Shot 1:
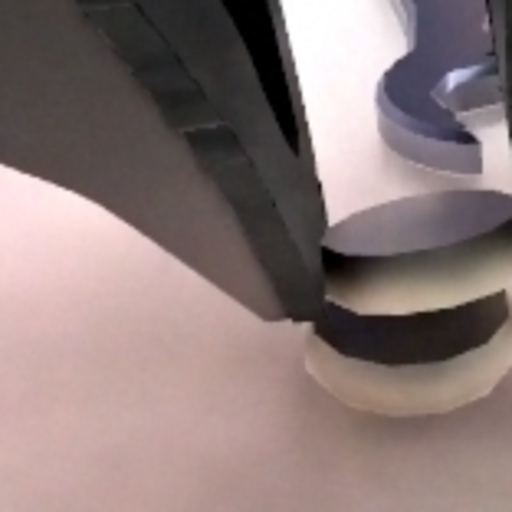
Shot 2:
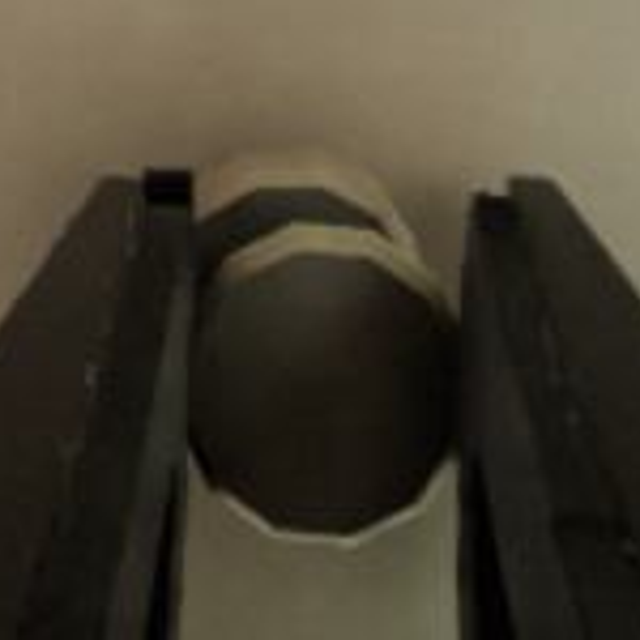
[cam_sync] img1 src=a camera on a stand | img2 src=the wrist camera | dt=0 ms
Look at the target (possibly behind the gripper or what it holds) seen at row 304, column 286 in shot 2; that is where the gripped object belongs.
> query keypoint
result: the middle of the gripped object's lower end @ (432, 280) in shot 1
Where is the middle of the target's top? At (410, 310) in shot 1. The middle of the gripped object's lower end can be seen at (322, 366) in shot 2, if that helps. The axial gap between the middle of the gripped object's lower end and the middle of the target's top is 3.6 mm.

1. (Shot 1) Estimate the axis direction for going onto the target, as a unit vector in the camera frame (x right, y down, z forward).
[0.02, 0.85, 0.53]
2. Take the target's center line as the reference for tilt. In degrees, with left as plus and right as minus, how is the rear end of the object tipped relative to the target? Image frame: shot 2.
+3°
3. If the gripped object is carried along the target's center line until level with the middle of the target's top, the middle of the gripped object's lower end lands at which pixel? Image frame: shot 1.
(435, 322)
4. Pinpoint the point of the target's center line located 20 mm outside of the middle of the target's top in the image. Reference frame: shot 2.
(332, 525)
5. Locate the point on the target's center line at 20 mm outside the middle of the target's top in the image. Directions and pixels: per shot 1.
(394, 67)
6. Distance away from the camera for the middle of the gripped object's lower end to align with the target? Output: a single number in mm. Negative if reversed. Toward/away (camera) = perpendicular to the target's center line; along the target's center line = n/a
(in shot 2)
-2.1
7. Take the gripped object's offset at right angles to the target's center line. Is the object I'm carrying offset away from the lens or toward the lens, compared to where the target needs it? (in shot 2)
It's offset away from the lens.
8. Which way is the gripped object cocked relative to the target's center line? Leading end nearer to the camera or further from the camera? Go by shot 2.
Further
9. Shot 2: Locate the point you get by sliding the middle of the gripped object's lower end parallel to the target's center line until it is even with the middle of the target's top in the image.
(315, 333)
